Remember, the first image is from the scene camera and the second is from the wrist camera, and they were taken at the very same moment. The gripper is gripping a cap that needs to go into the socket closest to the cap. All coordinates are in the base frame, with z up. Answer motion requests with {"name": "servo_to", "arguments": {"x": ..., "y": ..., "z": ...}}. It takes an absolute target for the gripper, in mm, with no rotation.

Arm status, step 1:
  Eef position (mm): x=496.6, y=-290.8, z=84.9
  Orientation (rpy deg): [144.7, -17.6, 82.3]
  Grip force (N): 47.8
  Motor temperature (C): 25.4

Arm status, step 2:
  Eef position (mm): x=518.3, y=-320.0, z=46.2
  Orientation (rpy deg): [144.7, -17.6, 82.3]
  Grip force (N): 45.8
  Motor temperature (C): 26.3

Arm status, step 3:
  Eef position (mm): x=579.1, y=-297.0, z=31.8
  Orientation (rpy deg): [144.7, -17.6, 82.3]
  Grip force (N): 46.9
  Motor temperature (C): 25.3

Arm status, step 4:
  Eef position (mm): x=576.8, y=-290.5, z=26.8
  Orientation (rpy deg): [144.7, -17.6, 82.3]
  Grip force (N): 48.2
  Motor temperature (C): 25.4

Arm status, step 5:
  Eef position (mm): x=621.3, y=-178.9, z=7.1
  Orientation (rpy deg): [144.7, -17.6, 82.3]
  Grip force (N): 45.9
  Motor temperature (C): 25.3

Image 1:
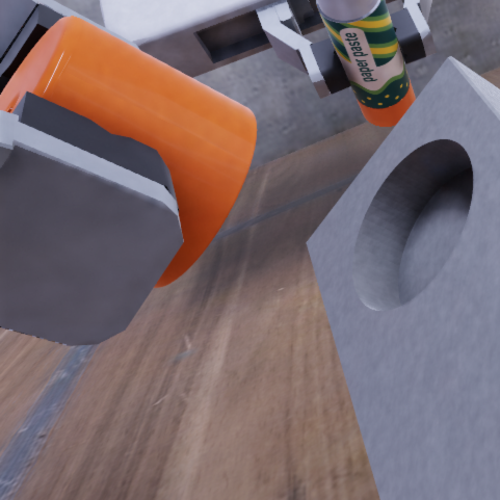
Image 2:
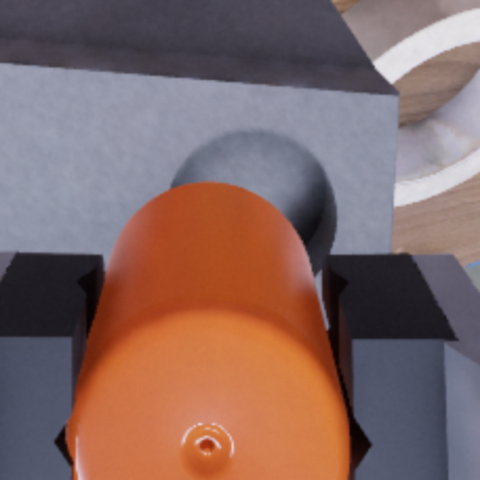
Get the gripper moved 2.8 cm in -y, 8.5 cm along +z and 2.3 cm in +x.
{"name": "servo_to", "arguments": {"x": 644.3, "y": -206.9, "z": 92.1}}
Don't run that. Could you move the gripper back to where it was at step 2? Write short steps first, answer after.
Now at x=621.3, y=-178.9, z=7.1
Move by x=-103.0, y=-141.1, z=39.1
x: 621.3 - 103.0 = 518.3
y: -178.9 - 141.1 = -320.0
z: 7.1 + 39.1 = 46.2
=> {"name": "servo_to", "arguments": {"x": 518.3, "y": -320.0, "z": 46.2}}
